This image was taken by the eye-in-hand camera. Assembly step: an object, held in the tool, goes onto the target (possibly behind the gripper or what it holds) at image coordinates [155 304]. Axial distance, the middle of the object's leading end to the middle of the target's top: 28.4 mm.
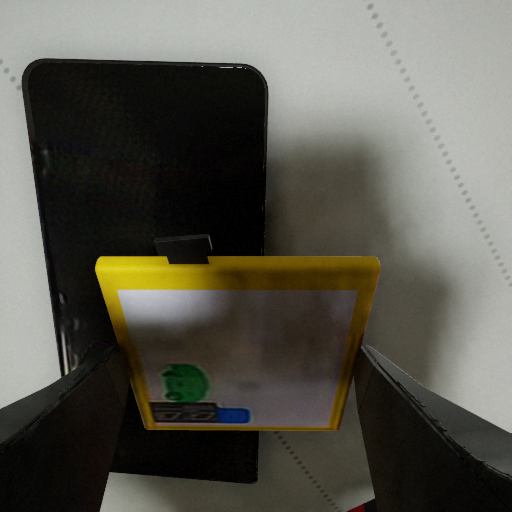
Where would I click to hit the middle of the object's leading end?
(240, 352)
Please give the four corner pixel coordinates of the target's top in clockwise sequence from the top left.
(15, 56), (270, 62), (258, 484), (72, 477)
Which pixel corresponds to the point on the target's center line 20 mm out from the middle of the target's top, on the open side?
(141, 334)
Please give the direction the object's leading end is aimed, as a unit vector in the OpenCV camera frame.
[0.01, -0.72, 0.70]
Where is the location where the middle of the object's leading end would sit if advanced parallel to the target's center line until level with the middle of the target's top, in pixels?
(245, 306)
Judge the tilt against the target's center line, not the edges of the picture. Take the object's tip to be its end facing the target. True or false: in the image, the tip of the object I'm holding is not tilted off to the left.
False
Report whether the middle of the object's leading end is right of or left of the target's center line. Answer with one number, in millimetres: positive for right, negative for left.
28.9
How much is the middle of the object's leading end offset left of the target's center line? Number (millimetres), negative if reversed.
-28.9
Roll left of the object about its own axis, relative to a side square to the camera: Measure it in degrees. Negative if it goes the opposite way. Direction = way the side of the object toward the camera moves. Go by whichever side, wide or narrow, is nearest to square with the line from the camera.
2
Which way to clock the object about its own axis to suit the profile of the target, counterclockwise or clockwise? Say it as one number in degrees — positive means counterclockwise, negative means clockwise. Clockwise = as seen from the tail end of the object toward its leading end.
-1
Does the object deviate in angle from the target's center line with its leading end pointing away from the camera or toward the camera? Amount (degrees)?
toward, 24°
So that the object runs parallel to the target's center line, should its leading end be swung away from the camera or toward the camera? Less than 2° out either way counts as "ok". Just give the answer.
away
